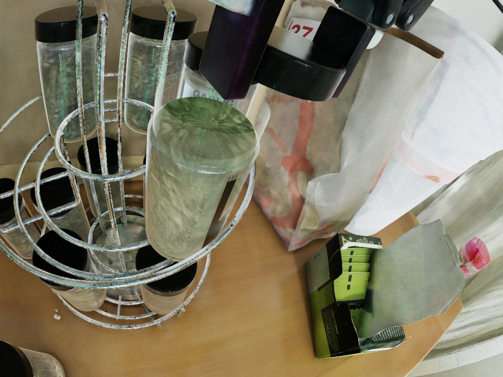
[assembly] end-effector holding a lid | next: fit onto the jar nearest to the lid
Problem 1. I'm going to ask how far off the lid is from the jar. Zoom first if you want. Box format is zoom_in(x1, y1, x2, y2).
zoom_in(140, 0, 400, 260)
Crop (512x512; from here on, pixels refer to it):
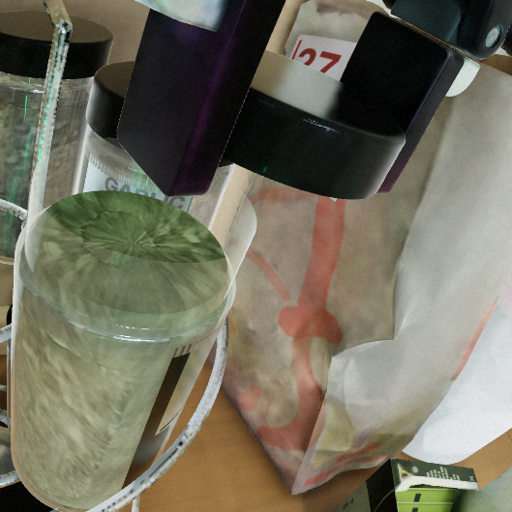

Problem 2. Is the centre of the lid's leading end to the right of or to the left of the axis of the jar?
right

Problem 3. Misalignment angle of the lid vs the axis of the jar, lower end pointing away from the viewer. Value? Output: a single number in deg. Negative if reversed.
-1

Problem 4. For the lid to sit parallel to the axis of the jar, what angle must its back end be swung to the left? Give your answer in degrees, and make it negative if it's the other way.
0

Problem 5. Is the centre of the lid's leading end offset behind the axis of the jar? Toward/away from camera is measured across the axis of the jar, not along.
yes
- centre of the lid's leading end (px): (274, 135)
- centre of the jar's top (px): (132, 243)
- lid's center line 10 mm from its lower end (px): (294, 91)
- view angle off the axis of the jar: 55°
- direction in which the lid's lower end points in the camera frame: [-0.33, 0.63, 0.70]
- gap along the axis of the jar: 22.3 mm
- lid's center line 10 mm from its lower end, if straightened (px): (294, 91)
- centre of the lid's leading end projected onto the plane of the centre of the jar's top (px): (235, 224)
